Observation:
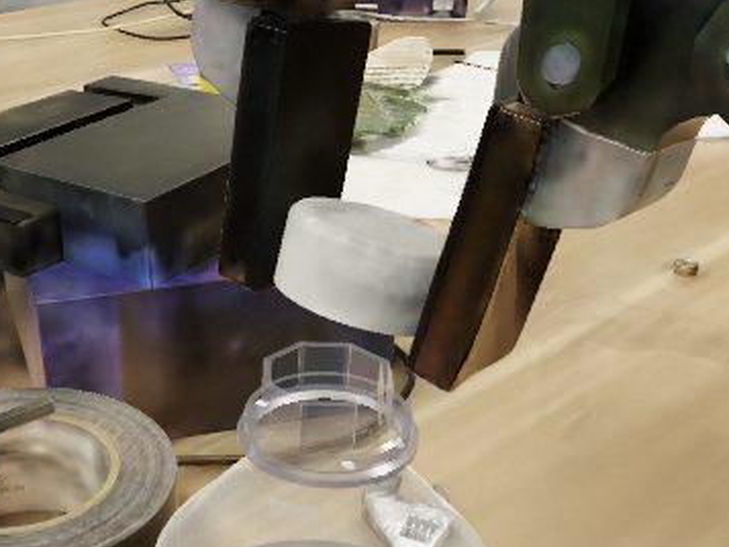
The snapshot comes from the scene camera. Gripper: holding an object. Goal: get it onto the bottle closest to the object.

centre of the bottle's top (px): (327, 372)
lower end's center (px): (360, 300)
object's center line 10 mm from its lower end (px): (381, 234)
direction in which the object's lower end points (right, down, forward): [-0.24, 0.85, 0.48]
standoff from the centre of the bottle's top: 13.9 mm
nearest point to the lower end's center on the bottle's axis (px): (333, 291)
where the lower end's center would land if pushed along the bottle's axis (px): (353, 382)
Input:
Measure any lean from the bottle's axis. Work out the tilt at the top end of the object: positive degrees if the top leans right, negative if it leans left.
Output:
+12.8°
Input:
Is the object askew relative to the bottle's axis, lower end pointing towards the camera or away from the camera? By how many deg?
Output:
8.8° towards
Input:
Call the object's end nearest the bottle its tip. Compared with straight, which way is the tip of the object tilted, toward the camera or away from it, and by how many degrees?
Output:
Toward the camera, 8.8°
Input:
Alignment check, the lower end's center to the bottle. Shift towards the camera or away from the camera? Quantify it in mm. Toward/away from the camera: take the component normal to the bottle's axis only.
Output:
2.5 mm away
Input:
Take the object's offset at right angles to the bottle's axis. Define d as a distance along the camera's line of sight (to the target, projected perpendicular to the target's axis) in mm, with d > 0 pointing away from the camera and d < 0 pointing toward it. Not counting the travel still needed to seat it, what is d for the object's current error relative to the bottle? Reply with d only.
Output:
-2.5
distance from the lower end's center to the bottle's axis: 4.9 mm
